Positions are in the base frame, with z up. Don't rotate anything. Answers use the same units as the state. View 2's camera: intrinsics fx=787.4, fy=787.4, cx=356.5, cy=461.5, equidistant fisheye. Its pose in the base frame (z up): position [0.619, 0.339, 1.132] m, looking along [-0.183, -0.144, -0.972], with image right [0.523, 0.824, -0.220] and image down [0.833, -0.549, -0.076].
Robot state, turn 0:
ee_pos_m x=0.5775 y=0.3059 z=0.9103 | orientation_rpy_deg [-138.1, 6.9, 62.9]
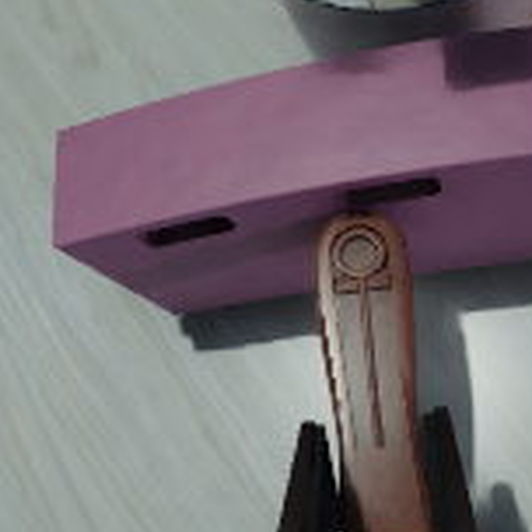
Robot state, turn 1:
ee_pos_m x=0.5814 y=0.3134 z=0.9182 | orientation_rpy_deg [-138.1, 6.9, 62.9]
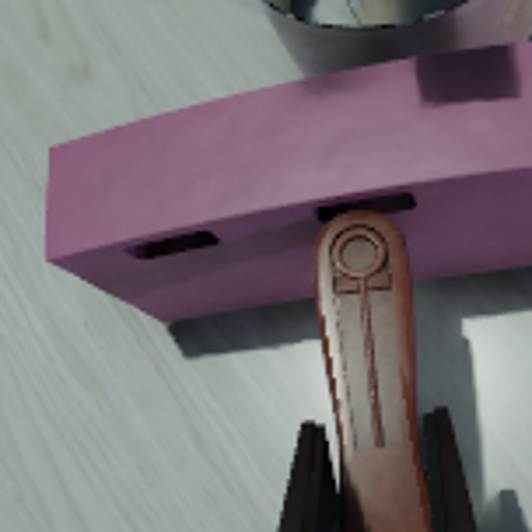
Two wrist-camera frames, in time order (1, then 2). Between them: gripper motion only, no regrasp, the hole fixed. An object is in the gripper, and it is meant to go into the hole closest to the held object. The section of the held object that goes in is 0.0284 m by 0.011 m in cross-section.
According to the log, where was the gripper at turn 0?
x=0.5775 y=0.3059 z=0.9103
